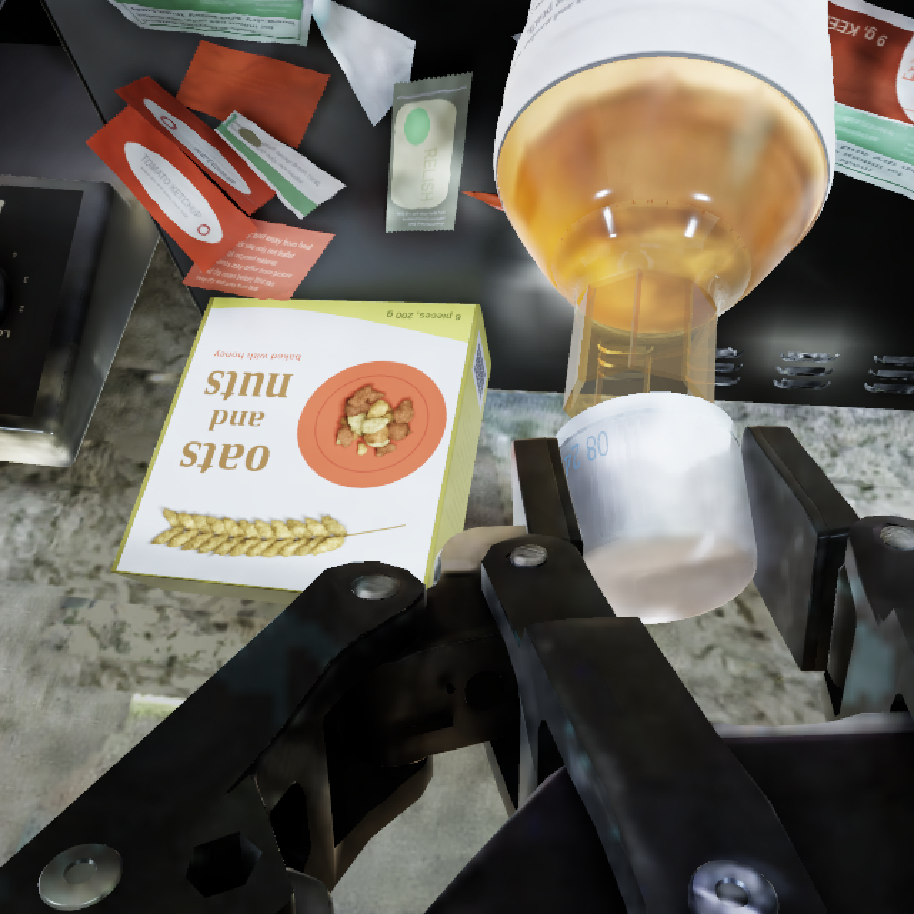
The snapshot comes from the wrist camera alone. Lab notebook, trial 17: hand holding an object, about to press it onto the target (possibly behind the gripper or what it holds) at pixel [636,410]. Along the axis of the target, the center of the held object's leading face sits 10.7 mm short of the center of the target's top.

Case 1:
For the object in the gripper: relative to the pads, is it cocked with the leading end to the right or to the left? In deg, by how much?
Right, 1°
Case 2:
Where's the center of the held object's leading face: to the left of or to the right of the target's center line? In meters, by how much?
Right, 0.001 m
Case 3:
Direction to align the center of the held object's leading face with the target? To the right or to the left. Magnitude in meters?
Left, 0.001 m
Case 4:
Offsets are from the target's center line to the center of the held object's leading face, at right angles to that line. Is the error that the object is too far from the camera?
No
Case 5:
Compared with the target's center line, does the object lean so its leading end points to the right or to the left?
Left
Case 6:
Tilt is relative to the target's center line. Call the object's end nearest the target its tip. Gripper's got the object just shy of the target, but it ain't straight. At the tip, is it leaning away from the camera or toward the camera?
Away
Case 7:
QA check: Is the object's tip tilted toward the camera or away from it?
The tip is tilted 4° away from the camera.
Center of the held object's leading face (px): (642, 451)
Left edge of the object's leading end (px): (547, 457)
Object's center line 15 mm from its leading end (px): (652, 529)
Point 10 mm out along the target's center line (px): (633, 459)
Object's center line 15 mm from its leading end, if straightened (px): (637, 532)
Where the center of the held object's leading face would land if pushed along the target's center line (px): (645, 397)
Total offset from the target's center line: 0.004 m
